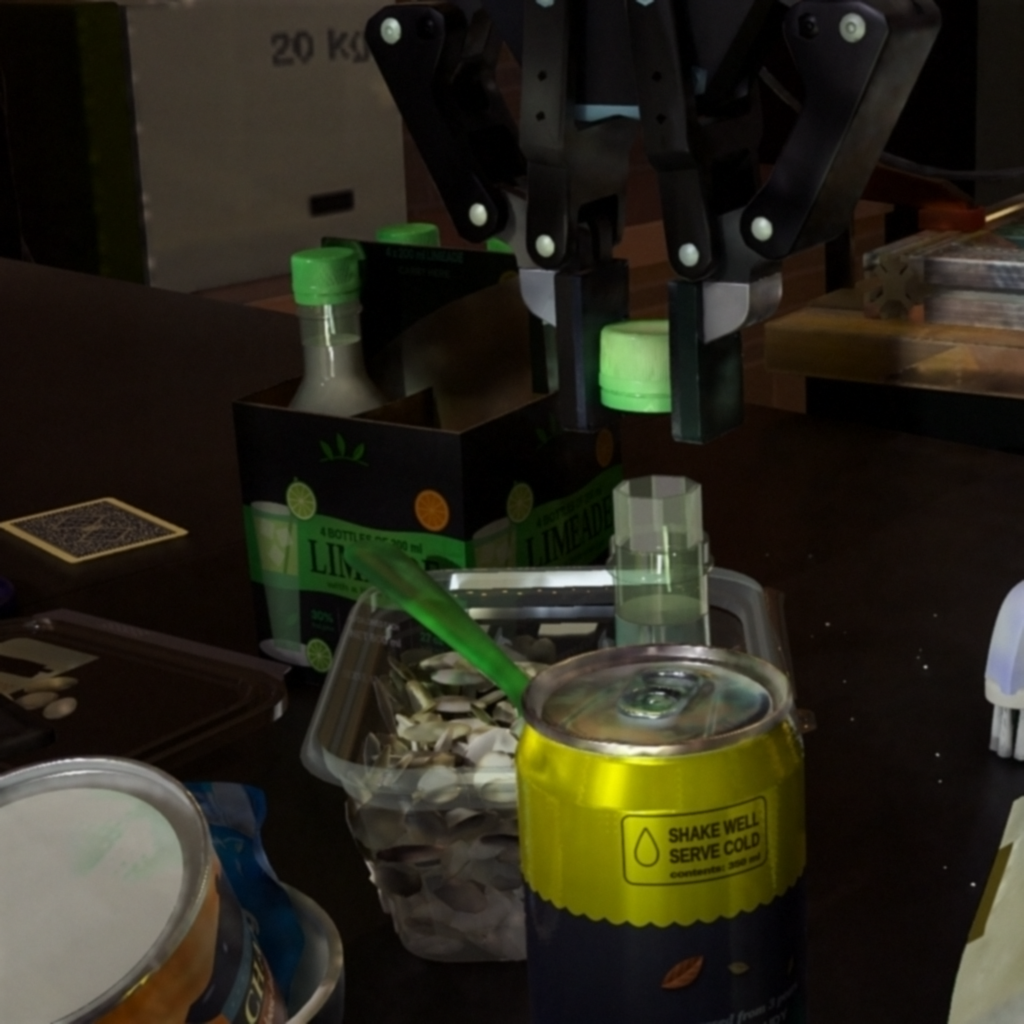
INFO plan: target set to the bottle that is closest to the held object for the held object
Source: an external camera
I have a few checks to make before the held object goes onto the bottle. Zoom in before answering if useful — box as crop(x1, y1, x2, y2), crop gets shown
crop(490, 220, 790, 520)
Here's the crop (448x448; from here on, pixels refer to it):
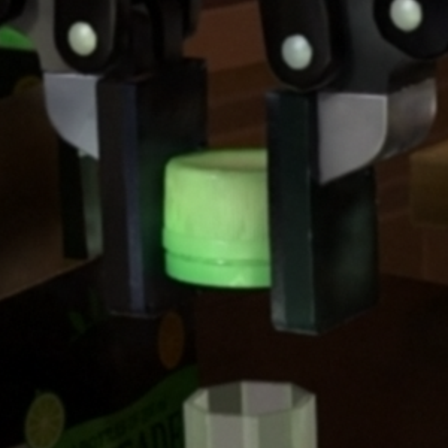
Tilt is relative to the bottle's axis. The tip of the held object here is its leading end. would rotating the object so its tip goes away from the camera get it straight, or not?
yes
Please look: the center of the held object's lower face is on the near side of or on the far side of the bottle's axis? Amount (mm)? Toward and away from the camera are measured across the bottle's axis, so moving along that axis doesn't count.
0 mm
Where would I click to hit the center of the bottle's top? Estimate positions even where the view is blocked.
(249, 398)
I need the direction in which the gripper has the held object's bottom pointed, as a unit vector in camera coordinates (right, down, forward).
[0.01, 0.97, 0.25]
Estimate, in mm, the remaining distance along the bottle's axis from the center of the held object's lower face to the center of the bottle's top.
21 mm
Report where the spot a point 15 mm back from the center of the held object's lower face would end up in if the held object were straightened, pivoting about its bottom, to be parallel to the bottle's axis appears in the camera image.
(241, 178)
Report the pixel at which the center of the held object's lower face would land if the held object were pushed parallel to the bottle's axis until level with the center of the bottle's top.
(250, 398)
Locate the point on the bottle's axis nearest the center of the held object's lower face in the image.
(244, 272)
